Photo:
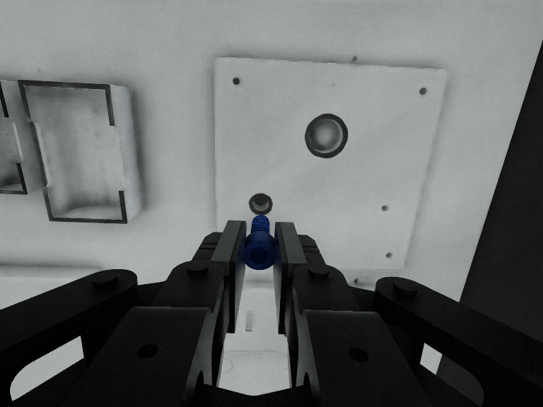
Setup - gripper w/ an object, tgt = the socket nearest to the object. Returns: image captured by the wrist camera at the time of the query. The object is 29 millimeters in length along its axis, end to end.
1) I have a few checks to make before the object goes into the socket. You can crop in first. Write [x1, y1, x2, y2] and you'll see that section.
[220, 180, 320, 280]
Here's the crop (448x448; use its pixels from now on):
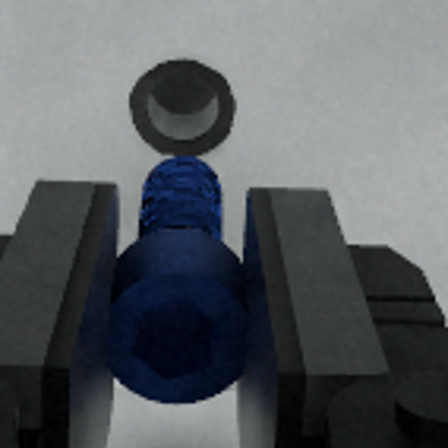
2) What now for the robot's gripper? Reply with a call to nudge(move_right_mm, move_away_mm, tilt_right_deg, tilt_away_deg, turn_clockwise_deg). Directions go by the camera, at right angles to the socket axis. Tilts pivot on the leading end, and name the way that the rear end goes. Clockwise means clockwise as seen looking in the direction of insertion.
nudge(-0.2, 0.2, 0, -2, 0)
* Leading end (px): (182, 191)
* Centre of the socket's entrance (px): (182, 108)
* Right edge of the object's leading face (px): (222, 193)
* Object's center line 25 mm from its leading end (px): (178, 318)
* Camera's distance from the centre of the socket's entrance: 15.6 cm
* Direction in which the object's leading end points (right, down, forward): [-0.02, -0.36, 0.93]
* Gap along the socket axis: 25.9 mm
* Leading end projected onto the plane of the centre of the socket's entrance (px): (184, 107)
